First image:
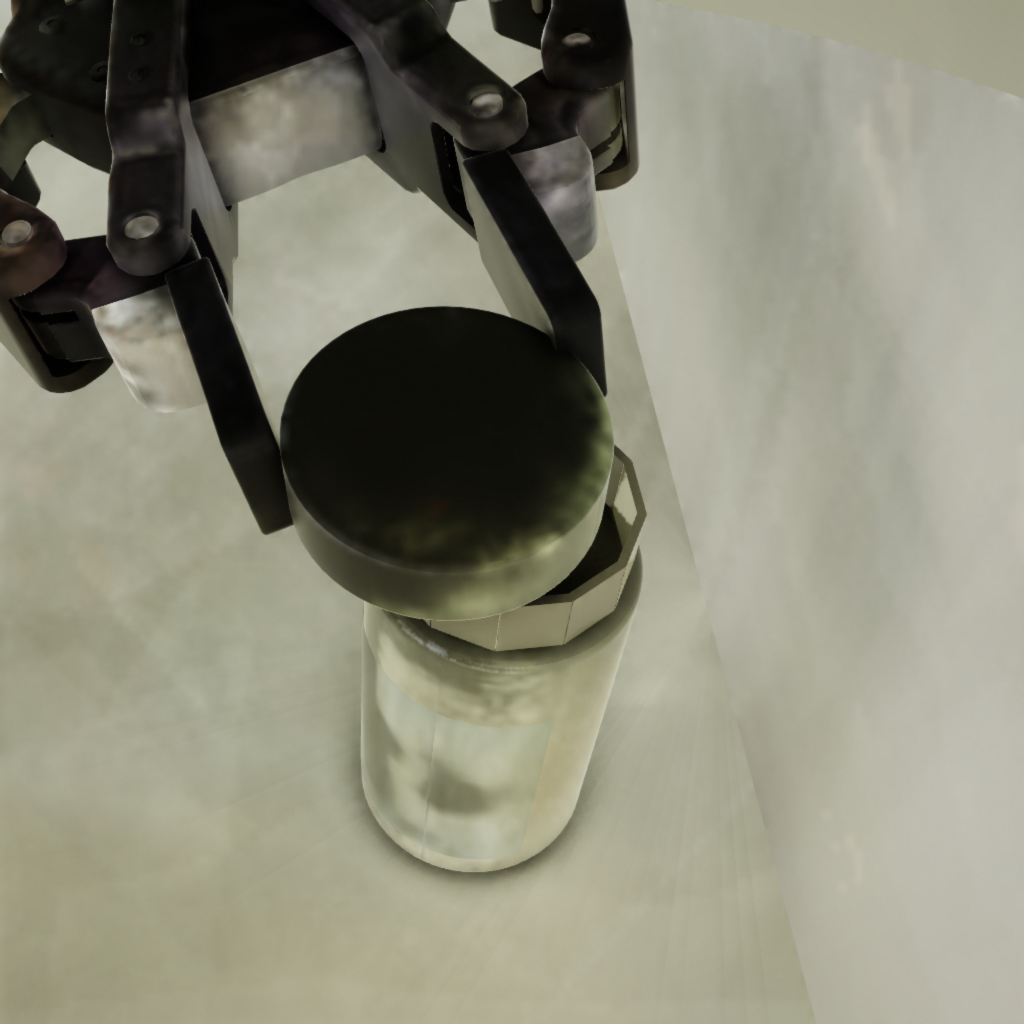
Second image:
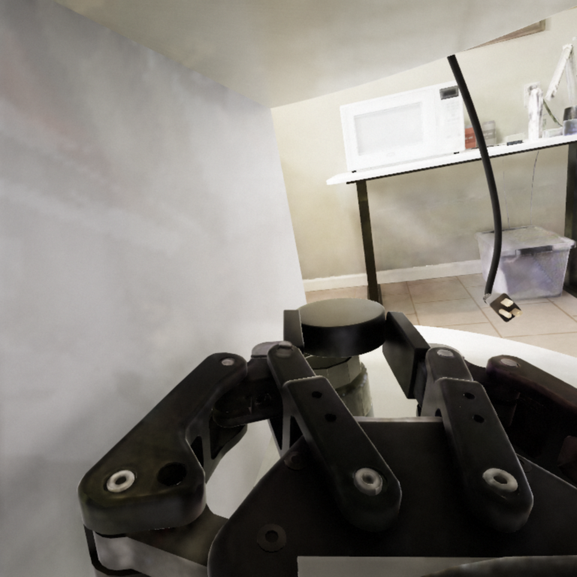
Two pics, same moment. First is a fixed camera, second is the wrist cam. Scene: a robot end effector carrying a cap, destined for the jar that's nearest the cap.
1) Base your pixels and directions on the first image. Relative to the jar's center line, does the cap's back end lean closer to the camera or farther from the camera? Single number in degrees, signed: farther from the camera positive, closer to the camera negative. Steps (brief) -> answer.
Leading end at (447, 487)
10 mm back along its center line: (447, 446)
If it were straight, that would be at (450, 442)
The difference has a component of 4.5 px closer to the camera
At about 5.7 px/mm, that's 4.5 / 5.7 = 0.8 mm
Its back end leans asin(0.8 / 10) = 5° that way, so its leading end points farther from the camera
Answer: -5
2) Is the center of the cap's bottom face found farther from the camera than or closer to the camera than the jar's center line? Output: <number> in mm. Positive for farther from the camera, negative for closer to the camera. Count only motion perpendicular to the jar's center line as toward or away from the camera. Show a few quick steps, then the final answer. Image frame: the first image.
The first image: leading end at (447, 487), jar at (514, 496)
The second image: leading end at (339, 338), jar at (319, 349)
Let g be the gap along the axis, d the offset away from the first image's camera, and s the offset to the right in the first image
s ≈ -9.8 mm
In the first image it looks -0.1 mm out along the axis: 0.61 g + 0.79 d + 0.03 s = -0.1
In the second image it looks 3.5 mm out along the axis: 0.89 g - 0.42 d + 0.19 s = 3.5
Solving: g = 4.5 mm, d = -3.2 mm
Answer: -3.2
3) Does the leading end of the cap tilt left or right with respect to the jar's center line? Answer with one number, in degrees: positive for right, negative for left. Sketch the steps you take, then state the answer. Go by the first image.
Leading end at (447, 487)
10 mm back along its center line: (447, 446)
If it were straight, that would be at (450, 442)
The difference has a component of 2.4 px left
At about 7.42 px/mm, that's 2.4 / 7.42 = 0.3 mm
Its back end leans asin(0.3 / 10) = 2° that way, so its leading end points right
Answer: 2
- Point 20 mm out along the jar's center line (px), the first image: (528, 405)
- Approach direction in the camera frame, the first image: [-0.09, 0.60, 0.80]
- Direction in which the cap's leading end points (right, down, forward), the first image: [-0.05, 0.54, 0.84]
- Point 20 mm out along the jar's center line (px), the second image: (313, 312)
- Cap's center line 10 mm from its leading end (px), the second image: (337, 319)
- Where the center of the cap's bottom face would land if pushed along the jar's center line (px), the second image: (340, 347)
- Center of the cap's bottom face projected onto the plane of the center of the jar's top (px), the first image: (445, 506)
